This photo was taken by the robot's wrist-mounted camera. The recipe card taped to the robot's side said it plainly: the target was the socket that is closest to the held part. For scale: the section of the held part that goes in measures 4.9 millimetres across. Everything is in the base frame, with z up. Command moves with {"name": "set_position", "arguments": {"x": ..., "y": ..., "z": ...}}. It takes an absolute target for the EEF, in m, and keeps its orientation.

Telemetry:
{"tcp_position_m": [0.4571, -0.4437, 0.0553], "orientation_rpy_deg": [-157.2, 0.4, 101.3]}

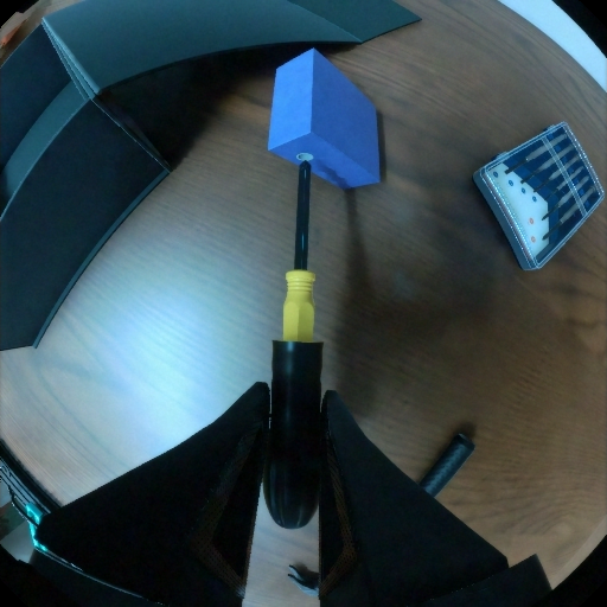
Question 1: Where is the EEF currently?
[0.4571, -0.4437, 0.0553]

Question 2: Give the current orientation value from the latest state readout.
[-157.2, 0.4, 101.3]
